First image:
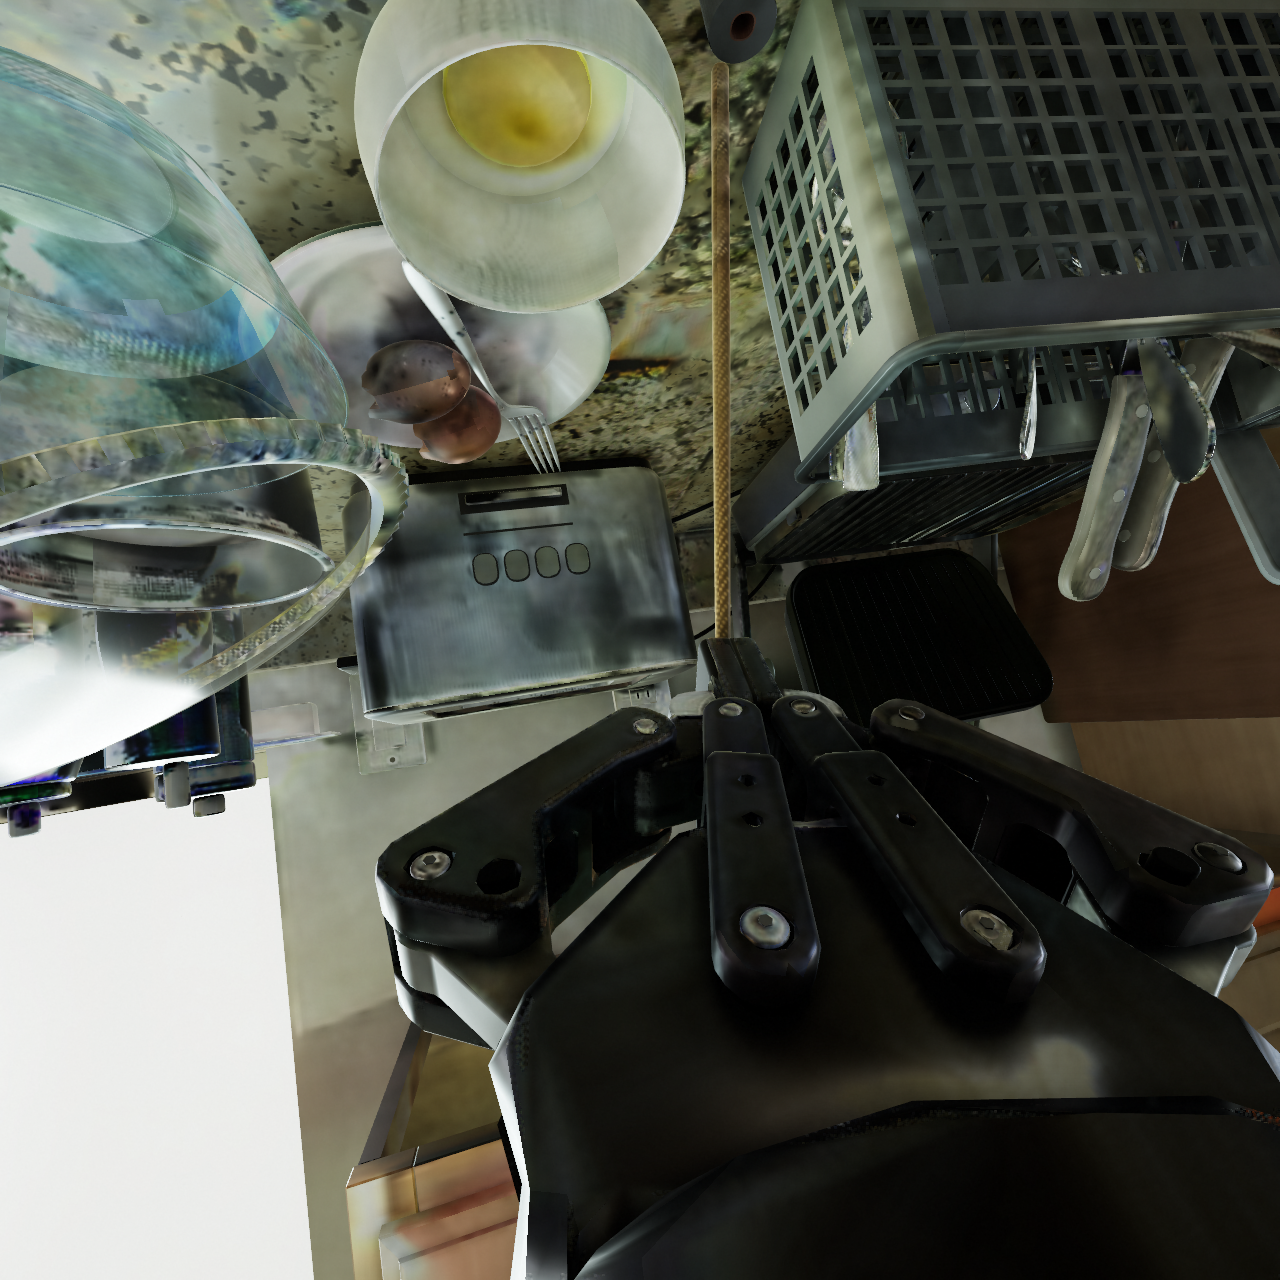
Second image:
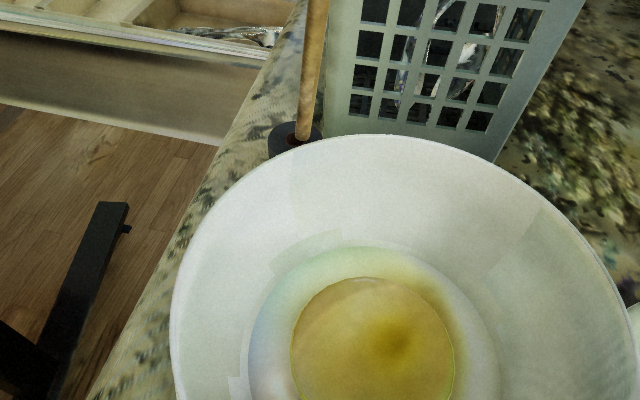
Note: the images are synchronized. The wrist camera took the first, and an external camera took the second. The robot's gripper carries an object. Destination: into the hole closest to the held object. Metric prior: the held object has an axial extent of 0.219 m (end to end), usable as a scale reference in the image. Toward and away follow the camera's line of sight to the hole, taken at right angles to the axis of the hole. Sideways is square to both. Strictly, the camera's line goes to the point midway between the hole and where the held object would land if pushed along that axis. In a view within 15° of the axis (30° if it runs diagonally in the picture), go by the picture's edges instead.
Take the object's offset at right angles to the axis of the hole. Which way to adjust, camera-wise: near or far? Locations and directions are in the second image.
Far.

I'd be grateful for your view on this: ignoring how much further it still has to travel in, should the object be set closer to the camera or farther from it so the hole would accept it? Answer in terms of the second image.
farther

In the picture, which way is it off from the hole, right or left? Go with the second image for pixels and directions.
right

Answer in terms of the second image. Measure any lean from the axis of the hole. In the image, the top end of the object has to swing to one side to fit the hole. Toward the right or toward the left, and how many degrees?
Toward the left, 4°

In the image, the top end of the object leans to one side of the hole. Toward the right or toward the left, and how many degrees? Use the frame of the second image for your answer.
Toward the right, 4°

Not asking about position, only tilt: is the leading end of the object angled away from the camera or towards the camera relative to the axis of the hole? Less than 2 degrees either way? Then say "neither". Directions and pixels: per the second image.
Away

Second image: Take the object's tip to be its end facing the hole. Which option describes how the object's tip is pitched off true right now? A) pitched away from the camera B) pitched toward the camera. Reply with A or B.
A
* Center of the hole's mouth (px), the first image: (742, 26)
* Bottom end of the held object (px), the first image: (720, 68)
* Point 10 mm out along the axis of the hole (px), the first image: (749, 54)
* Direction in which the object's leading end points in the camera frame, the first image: [0.00, -1.00, 0.07]
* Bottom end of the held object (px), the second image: (302, 135)
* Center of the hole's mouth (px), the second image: (295, 139)
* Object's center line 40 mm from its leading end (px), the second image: (313, 44)
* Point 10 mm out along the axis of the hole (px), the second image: (295, 118)
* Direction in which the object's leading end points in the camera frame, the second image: [-0.11, 0.46, 0.88]
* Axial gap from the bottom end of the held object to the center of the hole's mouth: 10.0 mm
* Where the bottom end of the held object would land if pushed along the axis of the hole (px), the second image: (302, 156)
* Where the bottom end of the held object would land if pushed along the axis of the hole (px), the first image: (713, 41)
